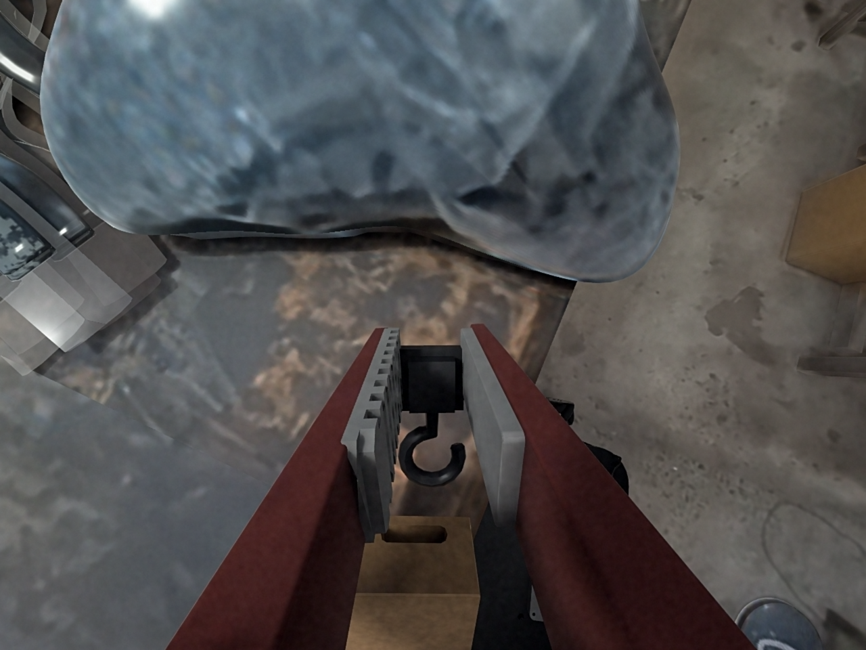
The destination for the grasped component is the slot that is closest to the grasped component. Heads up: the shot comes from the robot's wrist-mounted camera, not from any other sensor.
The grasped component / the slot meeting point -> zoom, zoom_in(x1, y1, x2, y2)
zoom_in(280, 300, 580, 600)
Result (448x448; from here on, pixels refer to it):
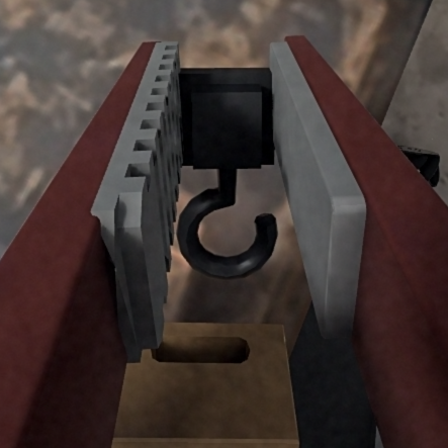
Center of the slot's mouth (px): (200, 349)
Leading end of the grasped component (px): (227, 277)
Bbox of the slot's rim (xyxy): [150, 335, 250, 363]
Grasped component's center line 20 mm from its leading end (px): (226, 187)
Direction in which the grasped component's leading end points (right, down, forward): [0.00, 0.99, 0.17]
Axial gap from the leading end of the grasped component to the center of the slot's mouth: 17 mm
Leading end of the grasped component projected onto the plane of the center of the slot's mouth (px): (224, 334)

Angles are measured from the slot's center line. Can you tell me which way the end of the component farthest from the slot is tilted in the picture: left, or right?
Left

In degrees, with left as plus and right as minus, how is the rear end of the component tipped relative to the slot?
+2°

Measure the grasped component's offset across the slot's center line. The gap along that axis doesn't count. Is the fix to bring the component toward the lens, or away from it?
Toward the lens, 3 mm.

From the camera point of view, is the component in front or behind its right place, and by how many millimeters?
Behind, 3 mm

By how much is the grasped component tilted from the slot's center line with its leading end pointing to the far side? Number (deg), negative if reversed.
-10

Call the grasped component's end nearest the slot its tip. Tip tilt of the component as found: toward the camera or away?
As found, the tip is tilted 10° toward the camera.

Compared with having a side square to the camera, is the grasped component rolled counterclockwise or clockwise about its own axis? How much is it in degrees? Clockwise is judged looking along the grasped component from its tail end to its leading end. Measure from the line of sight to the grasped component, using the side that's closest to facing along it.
Counterclockwise, 1°
